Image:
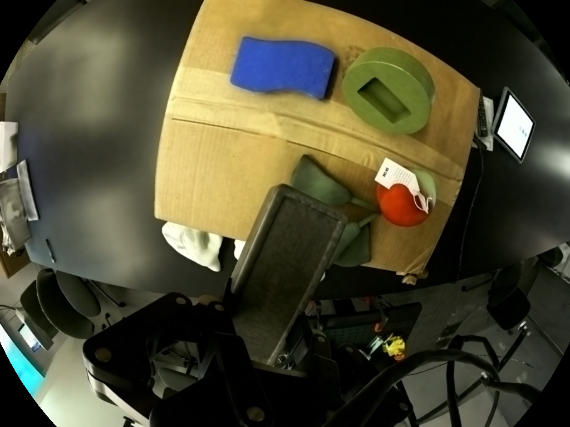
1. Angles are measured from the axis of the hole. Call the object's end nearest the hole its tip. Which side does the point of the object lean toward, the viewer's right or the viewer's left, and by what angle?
The viewer's left, 7°

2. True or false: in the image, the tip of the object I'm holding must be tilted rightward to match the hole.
True

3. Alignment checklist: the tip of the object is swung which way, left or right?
left

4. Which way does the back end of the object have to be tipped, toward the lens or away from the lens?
Toward the lens

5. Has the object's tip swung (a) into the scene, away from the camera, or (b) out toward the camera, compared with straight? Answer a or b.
b

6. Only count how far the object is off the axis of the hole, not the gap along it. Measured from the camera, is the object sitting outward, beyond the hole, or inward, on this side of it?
Inward

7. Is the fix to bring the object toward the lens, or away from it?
Away from the lens, 19 mm.

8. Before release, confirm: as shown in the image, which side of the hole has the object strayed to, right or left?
Left
